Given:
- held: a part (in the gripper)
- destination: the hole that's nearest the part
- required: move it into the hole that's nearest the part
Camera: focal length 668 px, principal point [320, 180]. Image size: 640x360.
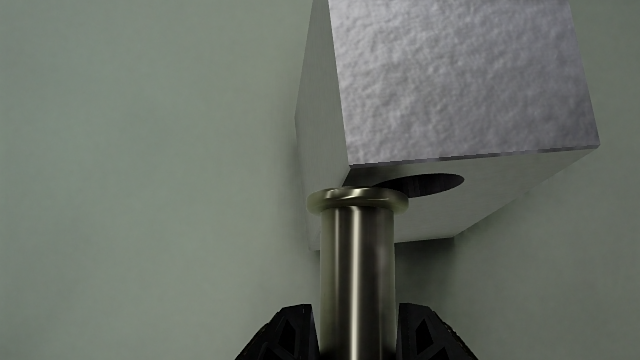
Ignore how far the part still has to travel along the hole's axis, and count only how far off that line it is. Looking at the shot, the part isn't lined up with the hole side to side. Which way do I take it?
Right

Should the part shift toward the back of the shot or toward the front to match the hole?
Toward the back

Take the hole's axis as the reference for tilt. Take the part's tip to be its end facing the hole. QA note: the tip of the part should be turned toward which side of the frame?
Left

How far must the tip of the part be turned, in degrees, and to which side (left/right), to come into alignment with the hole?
7 degrees, left
